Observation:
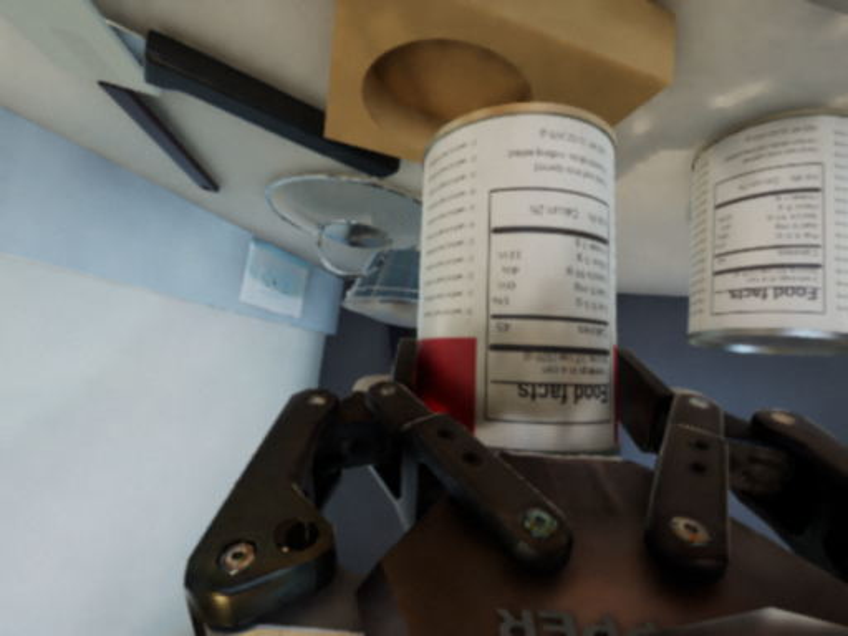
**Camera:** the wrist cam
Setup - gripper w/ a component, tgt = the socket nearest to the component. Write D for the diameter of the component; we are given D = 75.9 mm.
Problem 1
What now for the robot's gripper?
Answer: Swing the component's rear end 5 degrees to the left, pivoting on its leading end. Shift the component 31.6 mm to the left and 10.7 mm away from the viewer. Then guide it straight in.

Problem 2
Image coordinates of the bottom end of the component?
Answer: (514, 161)

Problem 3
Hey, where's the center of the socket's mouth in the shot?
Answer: (446, 109)

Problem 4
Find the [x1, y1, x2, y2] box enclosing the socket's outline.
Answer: [362, 39, 534, 155]

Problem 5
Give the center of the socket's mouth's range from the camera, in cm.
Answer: 20.7 cm

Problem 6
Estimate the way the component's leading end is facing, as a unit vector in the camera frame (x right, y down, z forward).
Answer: [0.04, -0.99, 0.11]

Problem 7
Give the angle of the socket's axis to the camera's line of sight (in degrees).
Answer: 55 degrees

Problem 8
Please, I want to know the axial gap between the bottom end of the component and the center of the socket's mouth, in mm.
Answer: 28.9 mm

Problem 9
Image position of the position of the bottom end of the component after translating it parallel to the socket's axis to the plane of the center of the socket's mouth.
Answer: (520, 97)
